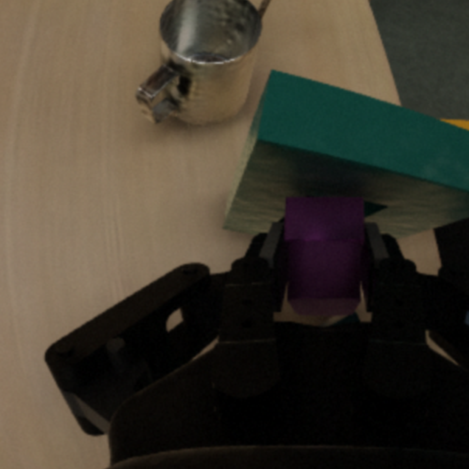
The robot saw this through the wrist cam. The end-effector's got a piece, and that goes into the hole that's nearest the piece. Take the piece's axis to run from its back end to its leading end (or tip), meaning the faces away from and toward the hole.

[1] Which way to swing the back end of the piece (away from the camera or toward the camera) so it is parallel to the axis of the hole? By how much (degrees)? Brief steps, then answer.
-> If it were straight, the piece would be seen about 77° from end-on
It's seen about 70° from end-on
Its back end leans 77 - 70 = 7° toward the camera, so its leading end points away from the camera
So: 7 degrees away

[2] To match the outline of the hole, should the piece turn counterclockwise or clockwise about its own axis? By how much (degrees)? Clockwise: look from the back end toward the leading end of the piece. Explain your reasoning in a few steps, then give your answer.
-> Across its leading end, its midline runs from [292, 224] to [357, 224]
Matched to the hole, that would run from [293, 220] to [354, 228]
So it's rolled about 20° counterclockwise
So: 20 degrees clockwise

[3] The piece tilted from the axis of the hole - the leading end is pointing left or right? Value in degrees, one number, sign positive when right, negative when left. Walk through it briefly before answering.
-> Leading end at [324, 224]
30 mm back along its center line: [324, 288]
If it were straight, that would be at [318, 288]
The difference has a component of 6.1 px right
At about 2.24 px/mm, that's 6.1 / 2.24 = 2.7 mm
Its back end leans asin(2.7 / 30) = 5° that way, so its leading end points left
So: -5
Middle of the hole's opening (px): [325, 215]
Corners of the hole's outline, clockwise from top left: [277, 222], [312, 190], [389, 206], [334, 232]
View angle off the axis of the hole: 75 degrees
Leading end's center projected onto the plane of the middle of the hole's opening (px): [326, 208]
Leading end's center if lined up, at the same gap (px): [324, 230]
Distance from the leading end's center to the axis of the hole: 12.3 mm
